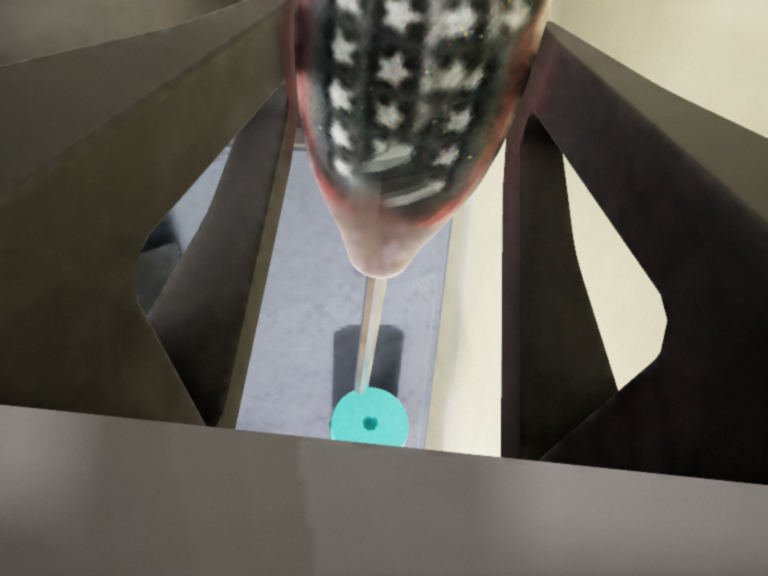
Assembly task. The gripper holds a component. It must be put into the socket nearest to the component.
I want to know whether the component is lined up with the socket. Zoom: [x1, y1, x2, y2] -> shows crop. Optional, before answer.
[320, 330, 440, 450]
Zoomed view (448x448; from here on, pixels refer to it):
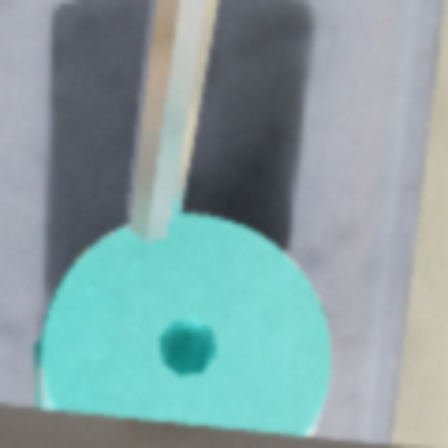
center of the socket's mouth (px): [187, 346]
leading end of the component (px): [152, 220]
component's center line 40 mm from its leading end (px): [178, 42]
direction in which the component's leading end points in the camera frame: [-0.09, 0.51, 0.85]
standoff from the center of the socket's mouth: 26.8 mm
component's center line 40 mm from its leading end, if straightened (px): [177, 12]
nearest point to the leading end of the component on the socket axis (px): [205, 243]
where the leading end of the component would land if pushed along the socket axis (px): [139, 325]

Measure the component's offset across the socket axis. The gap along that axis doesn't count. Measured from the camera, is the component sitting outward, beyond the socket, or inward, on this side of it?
Outward

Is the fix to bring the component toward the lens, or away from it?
Toward the lens, 1.6 mm.

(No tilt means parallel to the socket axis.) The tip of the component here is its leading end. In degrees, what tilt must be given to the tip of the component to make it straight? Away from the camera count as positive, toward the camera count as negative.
-4°

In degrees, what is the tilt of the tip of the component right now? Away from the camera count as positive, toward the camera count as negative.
+4°
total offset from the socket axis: 5.7 mm
